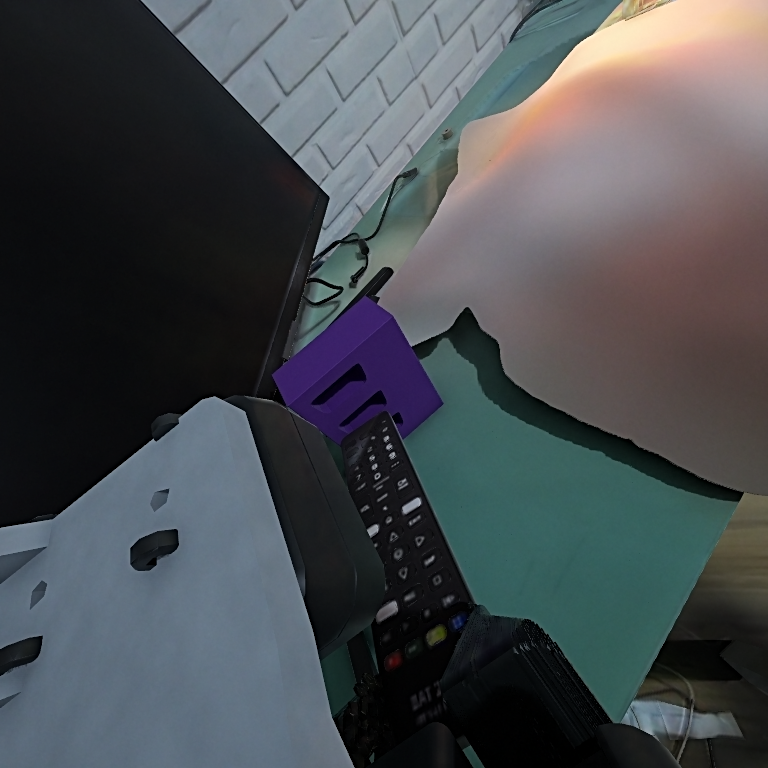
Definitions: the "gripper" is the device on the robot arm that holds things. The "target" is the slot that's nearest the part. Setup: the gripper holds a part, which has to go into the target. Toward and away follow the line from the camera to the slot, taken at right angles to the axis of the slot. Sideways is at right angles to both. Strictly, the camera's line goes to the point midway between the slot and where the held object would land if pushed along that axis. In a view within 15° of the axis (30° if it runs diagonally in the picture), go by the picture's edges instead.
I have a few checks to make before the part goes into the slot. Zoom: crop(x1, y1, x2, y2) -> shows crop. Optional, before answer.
crop(250, 360, 540, 650)
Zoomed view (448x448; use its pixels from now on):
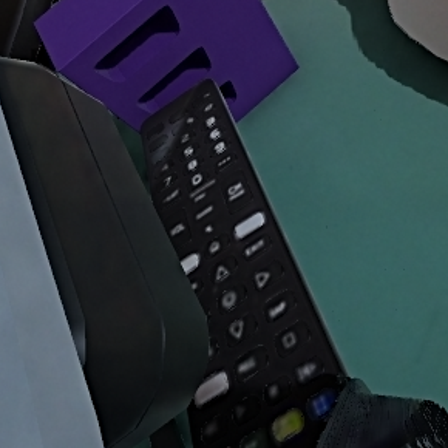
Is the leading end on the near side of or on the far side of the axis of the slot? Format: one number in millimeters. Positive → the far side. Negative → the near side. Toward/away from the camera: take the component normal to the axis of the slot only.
1.9
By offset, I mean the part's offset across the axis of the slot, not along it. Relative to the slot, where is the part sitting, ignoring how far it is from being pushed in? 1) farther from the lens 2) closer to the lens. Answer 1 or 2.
1
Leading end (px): (183, 109)
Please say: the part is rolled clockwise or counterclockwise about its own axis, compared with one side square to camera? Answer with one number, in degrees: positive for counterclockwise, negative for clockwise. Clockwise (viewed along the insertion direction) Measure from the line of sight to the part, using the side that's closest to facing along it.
20
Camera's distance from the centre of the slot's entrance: 25.9 cm
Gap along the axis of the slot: 15.2 mm
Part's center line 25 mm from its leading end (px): (192, 139)
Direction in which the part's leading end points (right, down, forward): [-0.22, -0.45, 0.86]
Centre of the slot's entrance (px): (176, 83)
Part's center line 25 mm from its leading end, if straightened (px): (207, 141)
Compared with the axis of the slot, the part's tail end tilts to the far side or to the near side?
Near side
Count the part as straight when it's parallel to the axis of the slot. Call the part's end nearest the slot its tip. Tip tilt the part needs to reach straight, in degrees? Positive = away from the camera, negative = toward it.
-15°
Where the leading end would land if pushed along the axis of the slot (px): (170, 91)
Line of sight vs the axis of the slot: 48 deg
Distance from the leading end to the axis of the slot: 5.7 mm
